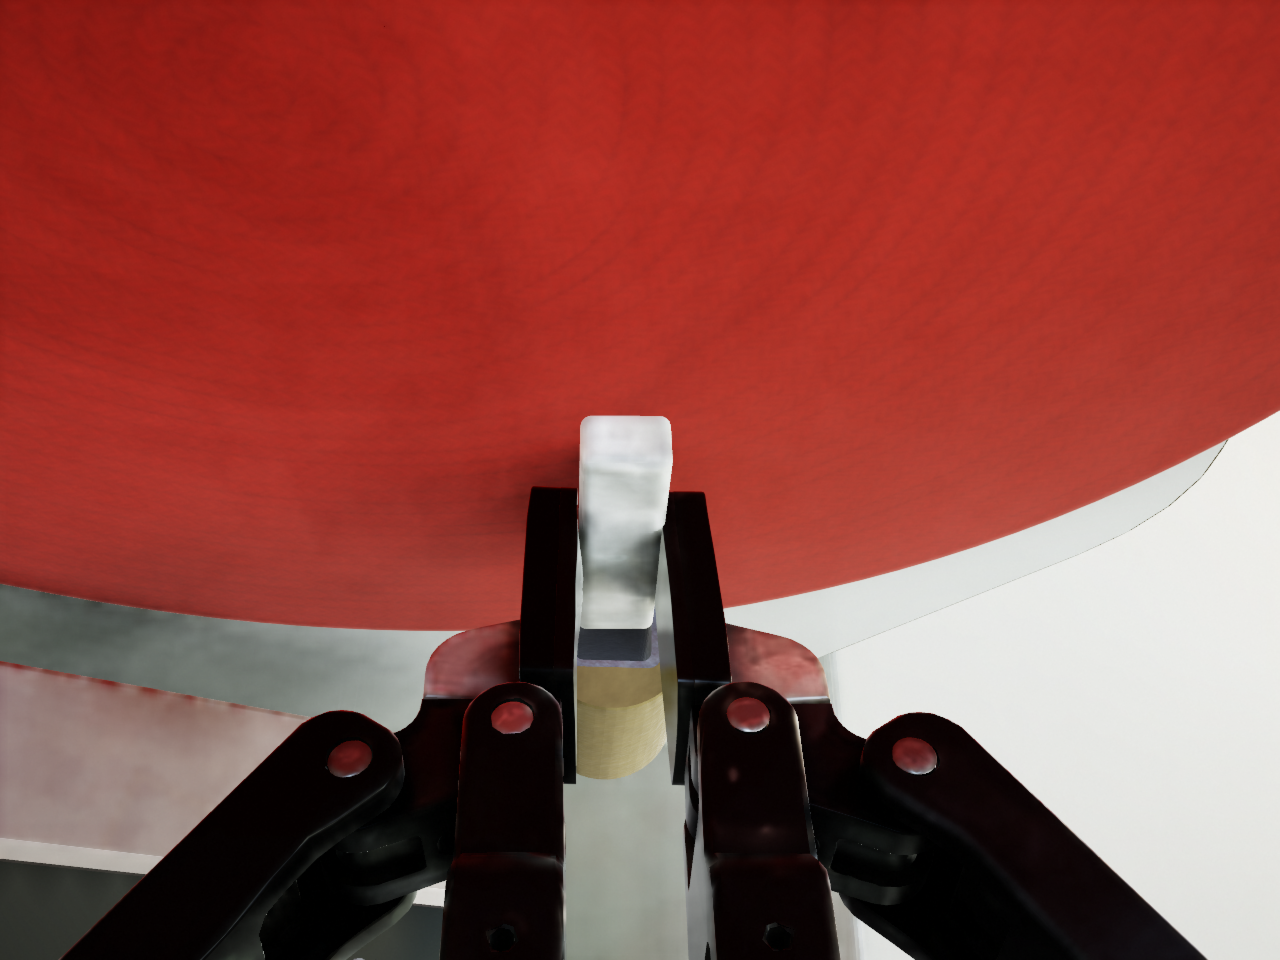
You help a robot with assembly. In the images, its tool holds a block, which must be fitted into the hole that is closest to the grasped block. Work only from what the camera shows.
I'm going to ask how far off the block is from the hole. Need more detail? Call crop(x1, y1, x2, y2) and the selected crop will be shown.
crop(430, 440, 730, 740)
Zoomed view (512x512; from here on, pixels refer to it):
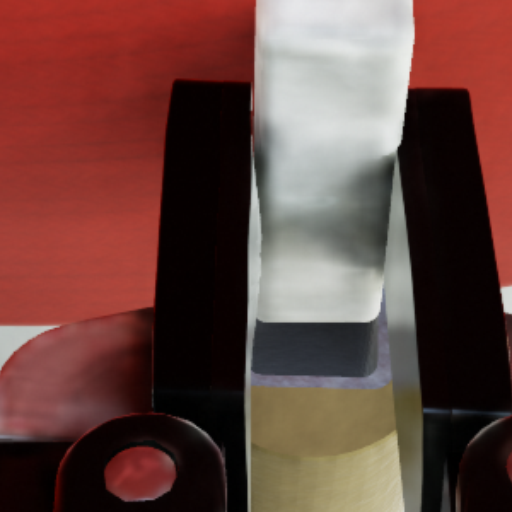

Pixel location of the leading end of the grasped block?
(315, 288)

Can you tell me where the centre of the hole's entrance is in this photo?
(312, 330)

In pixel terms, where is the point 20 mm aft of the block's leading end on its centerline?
(322, 180)

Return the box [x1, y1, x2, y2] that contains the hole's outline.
[244, 283, 378, 377]

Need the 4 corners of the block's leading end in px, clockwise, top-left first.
(251, 249), (376, 248), (380, 327), (251, 328)

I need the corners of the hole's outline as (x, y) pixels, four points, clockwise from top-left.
(247, 283), (378, 287), (378, 377), (244, 374)

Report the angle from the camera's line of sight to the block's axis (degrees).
27.7

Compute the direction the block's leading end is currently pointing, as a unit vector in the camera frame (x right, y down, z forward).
[-0.05, 0.55, 0.83]

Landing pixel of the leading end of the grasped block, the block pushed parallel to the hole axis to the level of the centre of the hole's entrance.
(307, 359)

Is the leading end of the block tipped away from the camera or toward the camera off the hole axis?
toward

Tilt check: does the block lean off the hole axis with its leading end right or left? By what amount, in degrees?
0.9° right

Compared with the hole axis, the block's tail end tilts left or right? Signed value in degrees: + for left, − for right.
0.9

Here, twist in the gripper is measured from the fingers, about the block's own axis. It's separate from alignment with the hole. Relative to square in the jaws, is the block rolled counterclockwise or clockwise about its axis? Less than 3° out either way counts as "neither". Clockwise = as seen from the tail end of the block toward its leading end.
neither

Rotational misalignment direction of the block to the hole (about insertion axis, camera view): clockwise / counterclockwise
counterclockwise

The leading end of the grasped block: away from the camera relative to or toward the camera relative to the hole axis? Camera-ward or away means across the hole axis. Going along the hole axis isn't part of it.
toward

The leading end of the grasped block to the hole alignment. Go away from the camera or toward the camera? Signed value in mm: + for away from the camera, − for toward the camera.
3.2

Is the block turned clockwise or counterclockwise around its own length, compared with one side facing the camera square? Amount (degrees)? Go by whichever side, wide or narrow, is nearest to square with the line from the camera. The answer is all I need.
4.6° counterclockwise
